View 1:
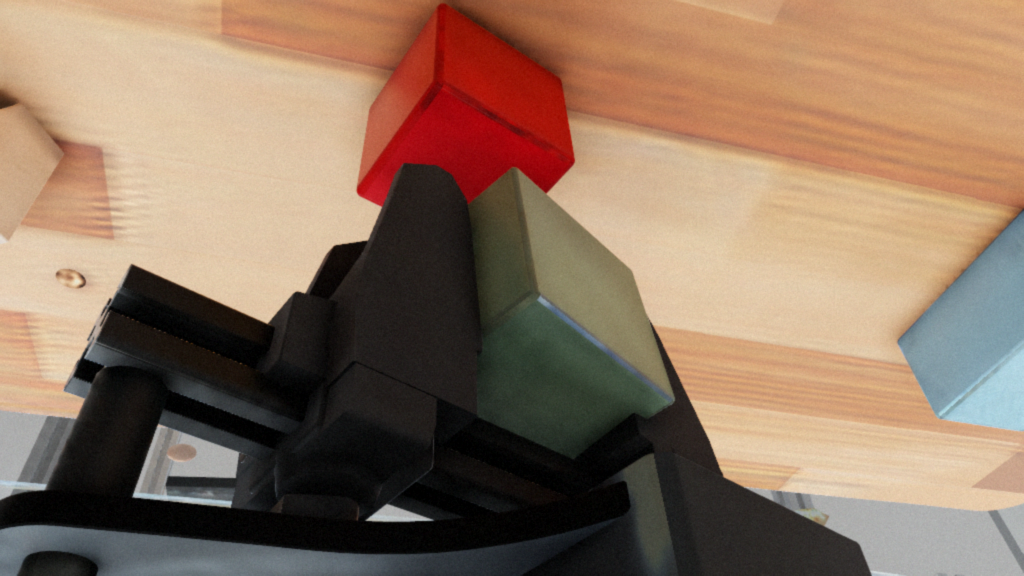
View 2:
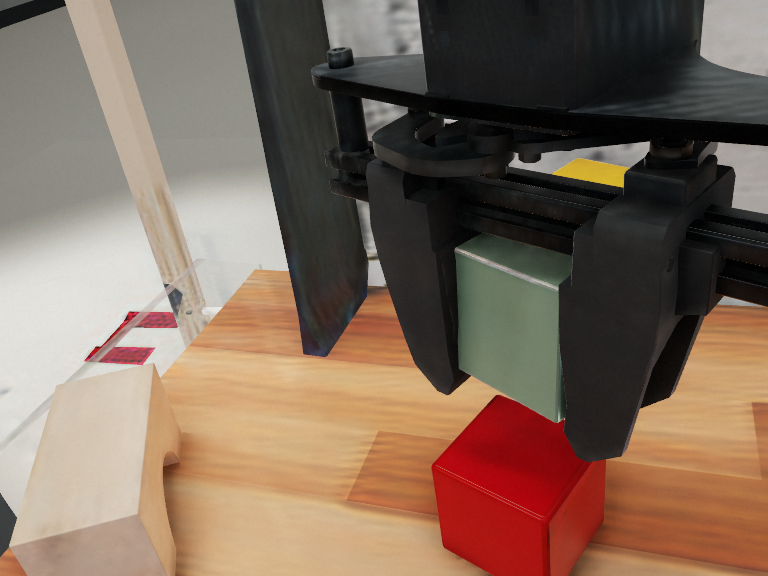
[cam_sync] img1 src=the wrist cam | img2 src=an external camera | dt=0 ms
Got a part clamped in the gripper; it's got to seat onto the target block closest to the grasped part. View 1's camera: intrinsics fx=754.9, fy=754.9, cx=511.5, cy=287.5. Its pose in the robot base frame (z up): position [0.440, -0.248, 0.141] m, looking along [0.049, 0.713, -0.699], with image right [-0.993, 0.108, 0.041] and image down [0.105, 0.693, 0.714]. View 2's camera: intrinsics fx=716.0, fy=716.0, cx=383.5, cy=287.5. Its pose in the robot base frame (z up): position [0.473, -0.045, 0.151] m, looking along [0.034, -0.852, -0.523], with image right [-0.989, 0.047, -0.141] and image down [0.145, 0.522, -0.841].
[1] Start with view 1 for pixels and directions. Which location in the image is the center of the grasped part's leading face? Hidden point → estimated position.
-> [508, 273]
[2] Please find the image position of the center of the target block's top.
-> [464, 180]
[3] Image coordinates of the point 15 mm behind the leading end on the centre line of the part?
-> [516, 338]
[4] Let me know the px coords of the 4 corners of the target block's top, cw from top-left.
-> [436, 78], [579, 163], [486, 261], [352, 196]
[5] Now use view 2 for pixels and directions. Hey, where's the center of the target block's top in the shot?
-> [518, 449]
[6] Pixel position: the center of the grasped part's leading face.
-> [547, 364]
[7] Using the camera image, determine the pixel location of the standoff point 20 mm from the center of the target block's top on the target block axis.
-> [514, 382]
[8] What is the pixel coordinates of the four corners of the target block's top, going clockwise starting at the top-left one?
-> [496, 391], [608, 433], [546, 521], [427, 464]
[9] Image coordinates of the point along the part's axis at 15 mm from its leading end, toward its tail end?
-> [548, 301]
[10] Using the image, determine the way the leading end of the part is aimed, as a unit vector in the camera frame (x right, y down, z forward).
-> [0.09, 0.89, 0.45]
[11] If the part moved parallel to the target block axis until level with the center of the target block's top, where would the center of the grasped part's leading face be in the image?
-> [549, 448]
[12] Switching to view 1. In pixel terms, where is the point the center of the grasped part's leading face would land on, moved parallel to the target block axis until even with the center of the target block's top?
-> [503, 180]
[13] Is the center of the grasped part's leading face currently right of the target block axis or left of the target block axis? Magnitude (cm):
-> Right, 0.71 cm
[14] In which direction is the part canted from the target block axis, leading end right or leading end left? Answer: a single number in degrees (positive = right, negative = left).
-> -3
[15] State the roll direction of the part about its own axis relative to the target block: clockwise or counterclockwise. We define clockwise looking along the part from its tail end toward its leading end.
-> Clockwise
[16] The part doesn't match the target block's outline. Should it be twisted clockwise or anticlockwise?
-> anticlockwise
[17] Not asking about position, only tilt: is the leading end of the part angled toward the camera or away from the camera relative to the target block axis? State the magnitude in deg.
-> Away, 5 deg
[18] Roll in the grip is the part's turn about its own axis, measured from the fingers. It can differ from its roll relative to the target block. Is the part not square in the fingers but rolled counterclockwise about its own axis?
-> No
